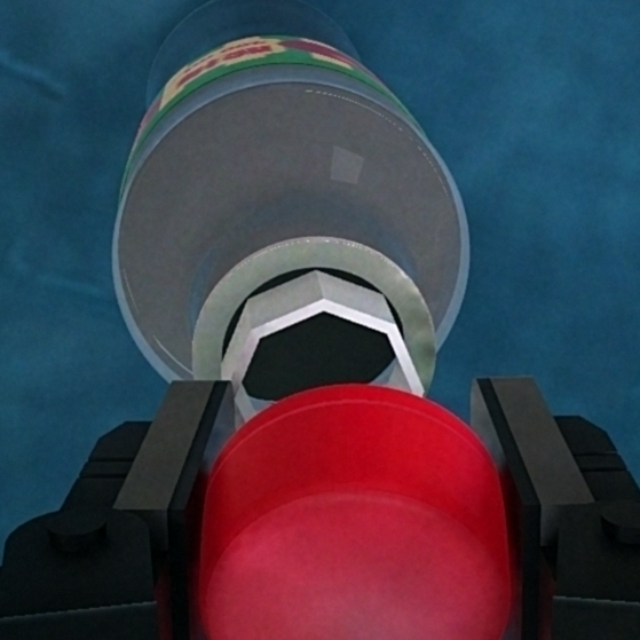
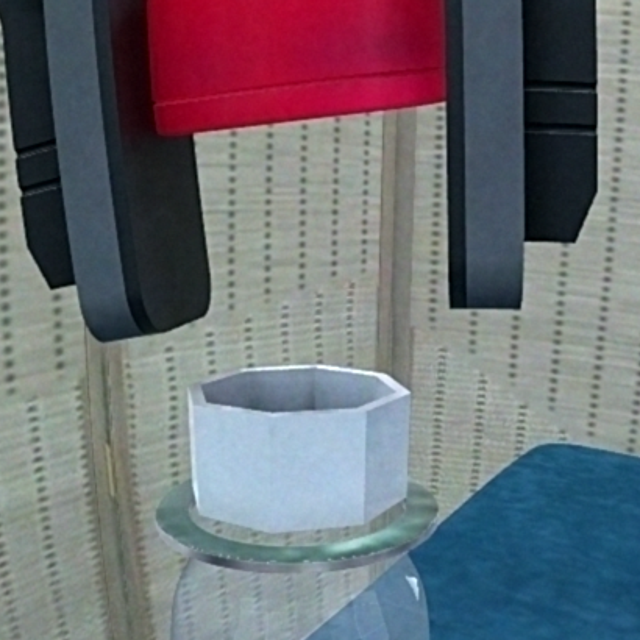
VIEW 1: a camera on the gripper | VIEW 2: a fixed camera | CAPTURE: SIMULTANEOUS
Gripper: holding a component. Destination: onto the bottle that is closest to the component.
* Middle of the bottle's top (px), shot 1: [323, 395]
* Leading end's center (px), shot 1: [353, 508]
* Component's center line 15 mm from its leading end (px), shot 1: [355, 610]
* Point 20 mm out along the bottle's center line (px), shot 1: [339, 463]
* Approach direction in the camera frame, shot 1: [-0.11, -0.24, 0.96]
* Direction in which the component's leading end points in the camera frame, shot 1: [-0.01, -0.42, 0.91]
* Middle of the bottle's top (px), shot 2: [296, 387]
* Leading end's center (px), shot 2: [305, 110]
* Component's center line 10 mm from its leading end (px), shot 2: [296, 19]
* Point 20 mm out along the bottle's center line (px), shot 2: [298, 206]
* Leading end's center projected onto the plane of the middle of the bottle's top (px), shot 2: [300, 387]
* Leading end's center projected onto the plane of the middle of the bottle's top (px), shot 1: [327, 395]
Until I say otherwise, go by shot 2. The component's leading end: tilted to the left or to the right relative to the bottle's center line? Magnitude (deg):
Right, 8°
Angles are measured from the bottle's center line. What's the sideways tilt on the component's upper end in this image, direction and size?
Left, 8°
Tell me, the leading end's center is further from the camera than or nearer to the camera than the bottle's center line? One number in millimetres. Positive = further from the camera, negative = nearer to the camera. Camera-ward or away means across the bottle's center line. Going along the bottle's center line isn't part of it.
0
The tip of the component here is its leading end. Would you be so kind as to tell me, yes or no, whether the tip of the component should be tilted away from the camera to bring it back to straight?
No
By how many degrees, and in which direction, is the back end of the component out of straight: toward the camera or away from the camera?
9°, toward the camera
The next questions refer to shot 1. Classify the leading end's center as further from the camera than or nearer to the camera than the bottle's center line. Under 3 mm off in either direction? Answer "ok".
ok
